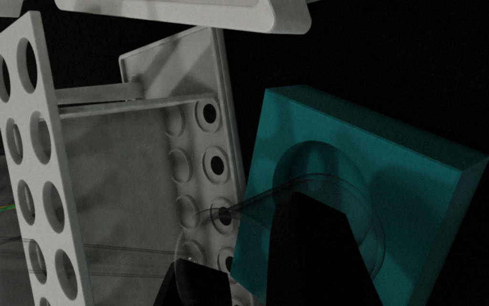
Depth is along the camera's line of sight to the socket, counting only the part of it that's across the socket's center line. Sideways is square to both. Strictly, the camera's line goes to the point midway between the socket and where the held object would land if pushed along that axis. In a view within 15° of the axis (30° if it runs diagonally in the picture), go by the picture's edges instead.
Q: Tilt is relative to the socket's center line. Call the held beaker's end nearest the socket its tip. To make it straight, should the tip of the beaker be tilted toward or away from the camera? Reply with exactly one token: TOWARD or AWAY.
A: TOWARD

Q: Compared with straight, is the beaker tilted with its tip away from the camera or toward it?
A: It's tilted with its tip away from the camera.

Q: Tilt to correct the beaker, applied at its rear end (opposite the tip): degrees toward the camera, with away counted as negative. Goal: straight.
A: -5°

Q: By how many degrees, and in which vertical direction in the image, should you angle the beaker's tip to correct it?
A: 4° down

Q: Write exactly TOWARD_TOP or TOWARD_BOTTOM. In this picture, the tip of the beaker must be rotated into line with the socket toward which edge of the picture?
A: TOWARD_BOTTOM

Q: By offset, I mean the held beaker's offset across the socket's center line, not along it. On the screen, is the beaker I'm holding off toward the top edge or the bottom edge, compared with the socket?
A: bottom

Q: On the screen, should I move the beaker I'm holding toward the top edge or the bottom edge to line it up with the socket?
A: top

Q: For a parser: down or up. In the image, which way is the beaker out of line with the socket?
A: down

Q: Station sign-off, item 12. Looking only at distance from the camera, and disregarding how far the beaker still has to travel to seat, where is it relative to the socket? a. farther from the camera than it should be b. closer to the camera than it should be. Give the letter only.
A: b
